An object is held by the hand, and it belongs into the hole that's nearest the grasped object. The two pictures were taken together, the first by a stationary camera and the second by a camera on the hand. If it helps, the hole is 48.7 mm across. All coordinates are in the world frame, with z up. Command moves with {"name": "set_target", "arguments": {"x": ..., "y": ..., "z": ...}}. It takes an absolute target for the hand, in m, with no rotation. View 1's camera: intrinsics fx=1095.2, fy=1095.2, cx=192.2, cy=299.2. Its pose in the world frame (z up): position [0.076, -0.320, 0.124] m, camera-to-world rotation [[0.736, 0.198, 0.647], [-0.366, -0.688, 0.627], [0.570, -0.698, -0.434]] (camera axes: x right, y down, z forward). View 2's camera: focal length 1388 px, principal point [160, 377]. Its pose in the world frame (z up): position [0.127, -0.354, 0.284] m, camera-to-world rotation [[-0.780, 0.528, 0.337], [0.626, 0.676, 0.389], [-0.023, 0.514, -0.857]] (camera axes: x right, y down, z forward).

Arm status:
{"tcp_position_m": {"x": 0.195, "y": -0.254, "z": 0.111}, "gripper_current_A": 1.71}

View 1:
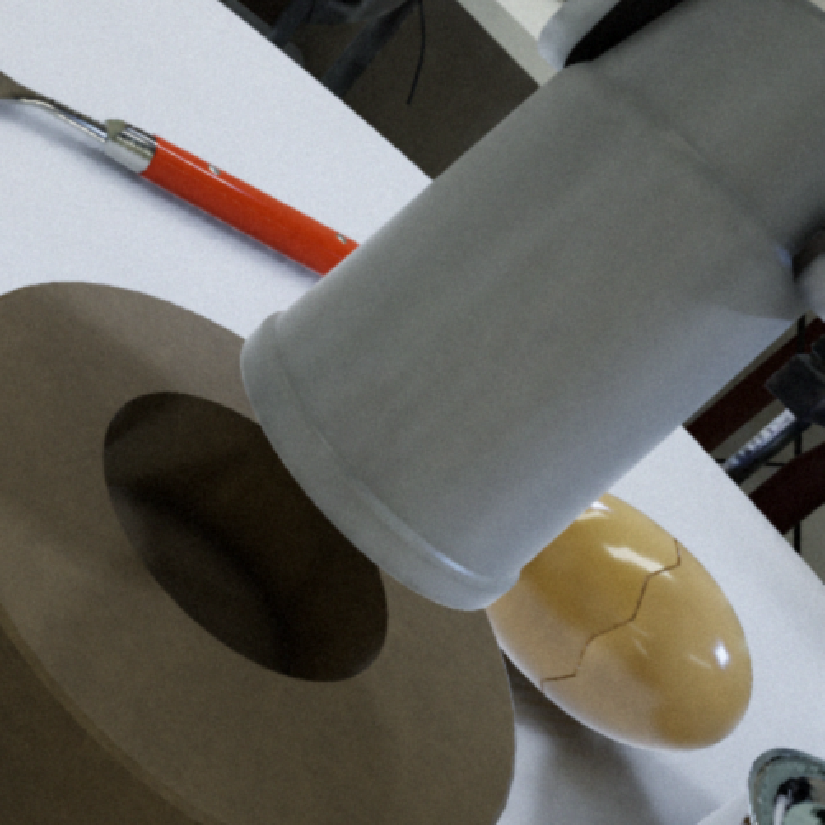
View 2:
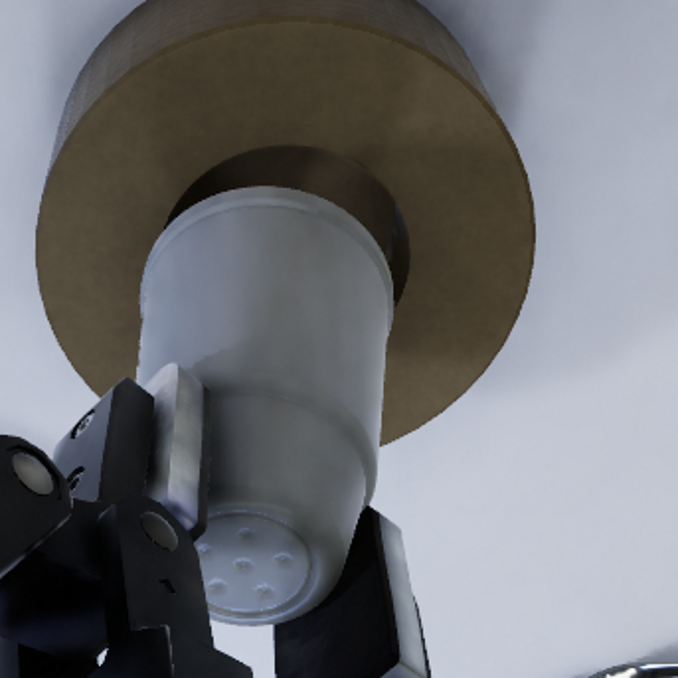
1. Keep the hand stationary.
{"name": "set_target", "arguments": {"x": 0.195, "y": -0.254, "z": 0.111}}
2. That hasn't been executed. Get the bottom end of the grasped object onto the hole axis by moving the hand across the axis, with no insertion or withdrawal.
{"name": "set_target", "arguments": {"x": 0.194, "y": -0.248, "z": 0.111}}
